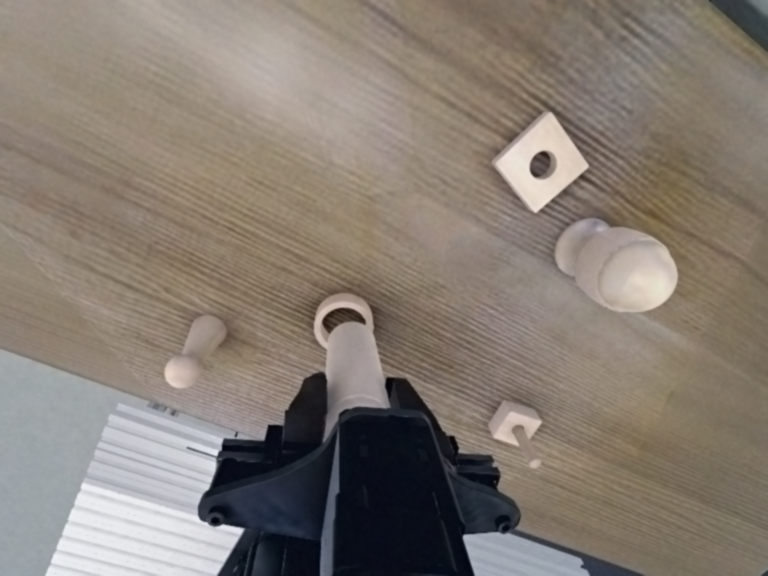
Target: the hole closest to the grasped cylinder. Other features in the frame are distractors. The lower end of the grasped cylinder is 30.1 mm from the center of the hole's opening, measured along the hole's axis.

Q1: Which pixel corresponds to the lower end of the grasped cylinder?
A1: (351, 343)
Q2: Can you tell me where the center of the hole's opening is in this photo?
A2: (343, 328)
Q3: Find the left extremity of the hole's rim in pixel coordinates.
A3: (320, 328)
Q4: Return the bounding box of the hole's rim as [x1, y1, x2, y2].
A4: [320, 308, 366, 348]
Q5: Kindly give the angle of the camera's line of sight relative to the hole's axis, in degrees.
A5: 28.3°
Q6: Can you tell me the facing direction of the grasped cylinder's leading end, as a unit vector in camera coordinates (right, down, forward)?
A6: [-0.10, -0.26, 0.96]
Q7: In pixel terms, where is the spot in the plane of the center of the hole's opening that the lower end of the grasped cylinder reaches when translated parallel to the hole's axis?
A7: (351, 321)
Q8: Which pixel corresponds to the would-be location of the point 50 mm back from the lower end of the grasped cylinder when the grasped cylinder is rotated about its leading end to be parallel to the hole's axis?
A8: (352, 394)
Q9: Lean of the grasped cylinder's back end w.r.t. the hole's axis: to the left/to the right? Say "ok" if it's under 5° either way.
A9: ok
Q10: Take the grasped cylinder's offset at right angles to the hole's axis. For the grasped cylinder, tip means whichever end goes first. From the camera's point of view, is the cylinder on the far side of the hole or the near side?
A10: The near side
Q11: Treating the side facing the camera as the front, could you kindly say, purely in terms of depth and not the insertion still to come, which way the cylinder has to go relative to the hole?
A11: Toward the back
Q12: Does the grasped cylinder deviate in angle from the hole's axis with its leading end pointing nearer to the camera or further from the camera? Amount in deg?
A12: further, 7.7°
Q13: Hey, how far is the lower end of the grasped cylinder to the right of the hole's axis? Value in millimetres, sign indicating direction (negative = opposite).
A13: 4.9
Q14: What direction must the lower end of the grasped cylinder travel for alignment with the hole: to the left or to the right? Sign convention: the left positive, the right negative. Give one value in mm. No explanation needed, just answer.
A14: 4.9
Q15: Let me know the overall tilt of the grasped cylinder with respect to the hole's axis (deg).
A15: 7.8°
